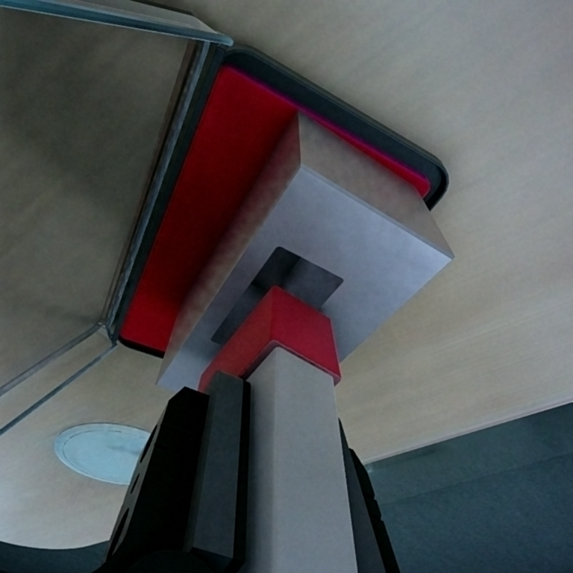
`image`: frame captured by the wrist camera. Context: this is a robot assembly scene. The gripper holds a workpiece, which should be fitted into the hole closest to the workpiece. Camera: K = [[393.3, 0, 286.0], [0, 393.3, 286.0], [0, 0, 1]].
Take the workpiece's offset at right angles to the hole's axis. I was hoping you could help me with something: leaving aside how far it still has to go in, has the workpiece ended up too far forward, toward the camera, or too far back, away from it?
back
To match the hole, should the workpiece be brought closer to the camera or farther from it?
Closer
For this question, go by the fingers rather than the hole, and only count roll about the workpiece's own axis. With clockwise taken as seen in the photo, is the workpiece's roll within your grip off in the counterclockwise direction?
No
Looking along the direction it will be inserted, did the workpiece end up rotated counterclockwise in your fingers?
No
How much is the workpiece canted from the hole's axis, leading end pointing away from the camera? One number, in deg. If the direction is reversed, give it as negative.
9
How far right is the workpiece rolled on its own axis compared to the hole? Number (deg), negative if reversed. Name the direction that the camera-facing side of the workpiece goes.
4
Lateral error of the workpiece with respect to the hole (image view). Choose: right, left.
Left
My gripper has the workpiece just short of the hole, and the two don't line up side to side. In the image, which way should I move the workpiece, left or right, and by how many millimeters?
Right, 2 mm
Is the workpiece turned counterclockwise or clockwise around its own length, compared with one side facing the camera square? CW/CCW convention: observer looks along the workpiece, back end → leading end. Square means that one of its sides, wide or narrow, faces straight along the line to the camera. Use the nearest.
clockwise
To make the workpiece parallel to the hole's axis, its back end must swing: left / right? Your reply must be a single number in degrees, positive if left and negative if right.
0
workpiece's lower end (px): [263, 348]
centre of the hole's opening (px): [272, 312]
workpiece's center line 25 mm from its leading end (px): [258, 422]
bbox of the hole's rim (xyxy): [209, 245, 345, 363]
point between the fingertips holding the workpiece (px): [257, 449]
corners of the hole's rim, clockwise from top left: [277, 245], [345, 279], [268, 363], [209, 340]
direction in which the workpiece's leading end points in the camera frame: [-0.01, -0.50, 0.87]
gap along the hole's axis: 5 mm
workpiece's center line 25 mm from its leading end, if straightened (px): [257, 434]
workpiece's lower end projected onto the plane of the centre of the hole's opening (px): [264, 335]
